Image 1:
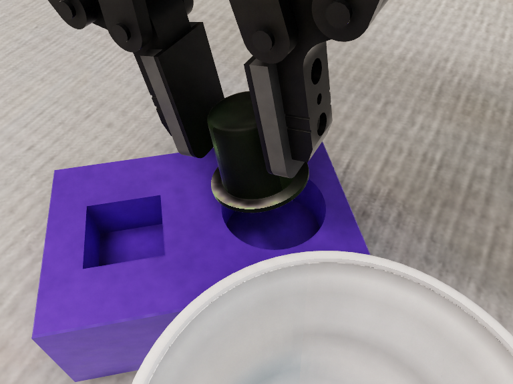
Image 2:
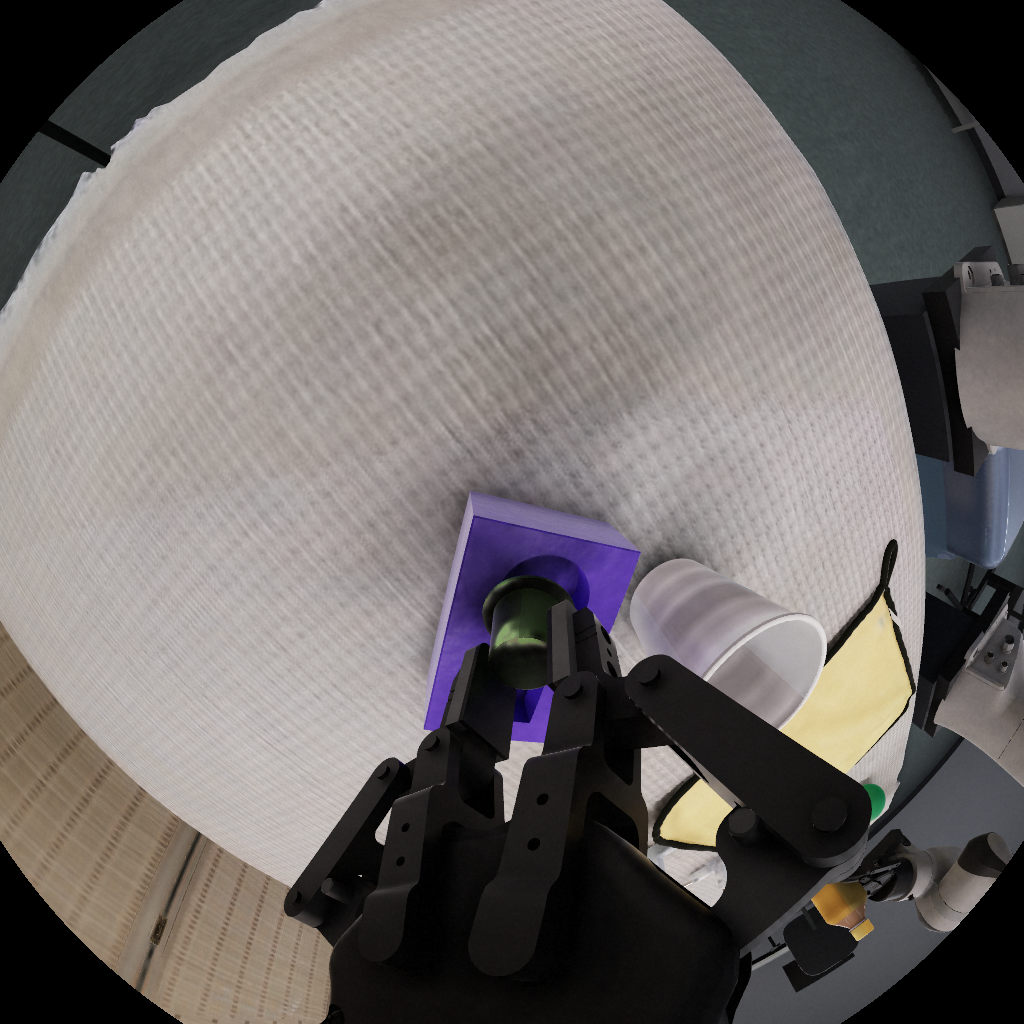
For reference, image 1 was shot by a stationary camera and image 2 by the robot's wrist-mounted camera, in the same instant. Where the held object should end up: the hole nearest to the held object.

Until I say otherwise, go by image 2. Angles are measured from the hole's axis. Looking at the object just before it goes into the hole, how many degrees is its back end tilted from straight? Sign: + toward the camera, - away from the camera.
-2°
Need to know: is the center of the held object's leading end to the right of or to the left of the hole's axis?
left
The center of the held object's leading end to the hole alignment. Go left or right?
right
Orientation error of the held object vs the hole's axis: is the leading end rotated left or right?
right
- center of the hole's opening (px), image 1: x=273, y=205
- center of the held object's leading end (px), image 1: x=260, y=178
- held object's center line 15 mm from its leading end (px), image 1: x=251, y=143
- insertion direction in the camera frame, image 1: [0.01, 0.65, 0.76]
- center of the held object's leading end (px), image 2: x=529, y=614
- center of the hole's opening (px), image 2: x=544, y=599
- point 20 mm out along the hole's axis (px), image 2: x=555, y=625
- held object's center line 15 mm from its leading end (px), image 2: x=527, y=639
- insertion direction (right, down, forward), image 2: [-0.12, -0.27, 0.96]
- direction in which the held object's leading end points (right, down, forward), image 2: [0.07, -0.36, 0.93]
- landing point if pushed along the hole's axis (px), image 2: x=525, y=604
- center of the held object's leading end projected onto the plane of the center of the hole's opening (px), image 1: x=260, y=193
